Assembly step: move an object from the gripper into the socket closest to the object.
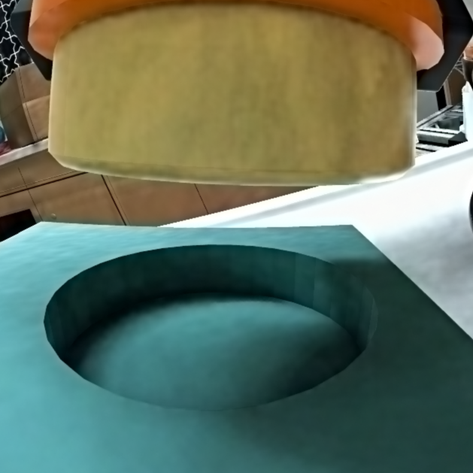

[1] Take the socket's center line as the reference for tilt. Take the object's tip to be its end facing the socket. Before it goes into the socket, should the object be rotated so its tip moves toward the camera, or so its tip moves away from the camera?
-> It should be rotated so its tip moves away from the camera.

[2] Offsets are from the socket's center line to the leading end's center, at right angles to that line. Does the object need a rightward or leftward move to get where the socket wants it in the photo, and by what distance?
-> Leftward, 4.8 mm

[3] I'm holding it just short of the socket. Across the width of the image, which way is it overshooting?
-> To the right.

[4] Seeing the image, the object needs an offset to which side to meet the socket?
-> The left

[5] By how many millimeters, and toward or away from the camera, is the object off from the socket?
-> 1.8 mm toward the camera.

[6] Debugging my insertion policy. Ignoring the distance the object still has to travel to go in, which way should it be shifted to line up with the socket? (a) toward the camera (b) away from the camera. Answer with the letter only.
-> b

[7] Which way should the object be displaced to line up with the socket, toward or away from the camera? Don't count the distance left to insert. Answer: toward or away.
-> away

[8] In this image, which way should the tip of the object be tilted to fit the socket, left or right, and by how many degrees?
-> Right, 3 degrees

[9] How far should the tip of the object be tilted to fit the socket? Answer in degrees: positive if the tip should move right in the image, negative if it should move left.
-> +3°
